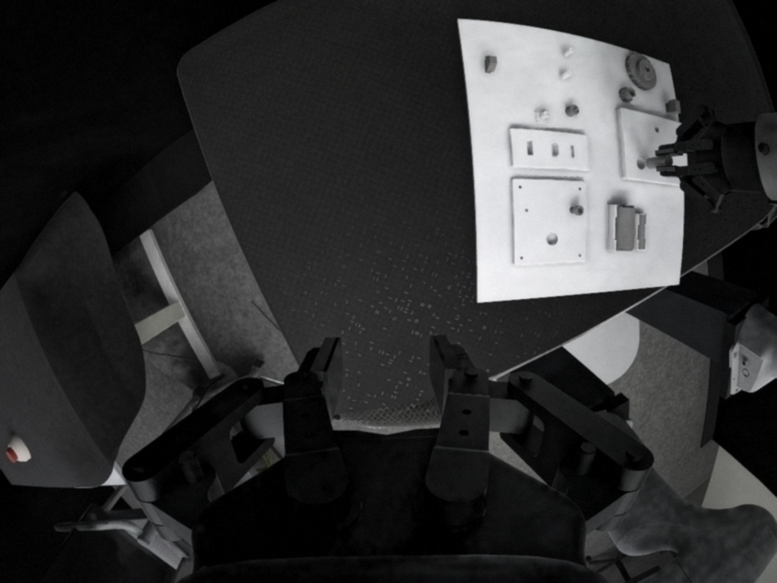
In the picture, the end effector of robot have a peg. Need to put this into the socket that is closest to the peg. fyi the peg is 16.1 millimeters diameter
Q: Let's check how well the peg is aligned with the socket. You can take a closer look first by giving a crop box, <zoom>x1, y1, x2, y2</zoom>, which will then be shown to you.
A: <zoom>590, 100, 690, 200</zoom>
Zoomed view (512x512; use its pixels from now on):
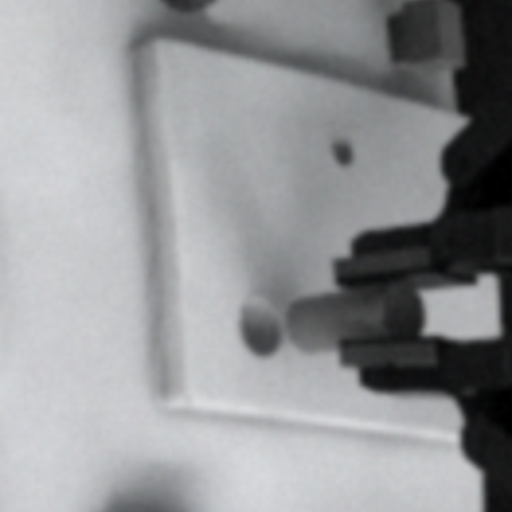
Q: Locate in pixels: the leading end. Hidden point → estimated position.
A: (307, 326)
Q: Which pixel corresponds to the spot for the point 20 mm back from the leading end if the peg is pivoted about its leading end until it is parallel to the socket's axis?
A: (354, 322)
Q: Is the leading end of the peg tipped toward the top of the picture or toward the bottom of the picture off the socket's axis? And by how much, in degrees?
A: Down, 2 deg
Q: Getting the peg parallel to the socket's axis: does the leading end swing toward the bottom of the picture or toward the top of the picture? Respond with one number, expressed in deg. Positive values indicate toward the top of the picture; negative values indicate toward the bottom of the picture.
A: 2
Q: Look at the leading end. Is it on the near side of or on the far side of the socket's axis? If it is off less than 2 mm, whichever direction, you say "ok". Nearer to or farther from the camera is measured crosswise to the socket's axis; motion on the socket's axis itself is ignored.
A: Far side
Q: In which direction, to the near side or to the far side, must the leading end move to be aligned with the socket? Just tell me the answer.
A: Near side
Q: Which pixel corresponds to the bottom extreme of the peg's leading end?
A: (312, 354)
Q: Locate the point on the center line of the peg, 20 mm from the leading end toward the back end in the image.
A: (344, 320)
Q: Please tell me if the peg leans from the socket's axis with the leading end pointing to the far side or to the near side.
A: Far side
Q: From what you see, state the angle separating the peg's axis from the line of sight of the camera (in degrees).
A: 35 deg
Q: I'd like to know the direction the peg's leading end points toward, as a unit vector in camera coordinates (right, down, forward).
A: [0.17, -0.25, 0.95]
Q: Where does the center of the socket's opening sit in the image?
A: (260, 327)
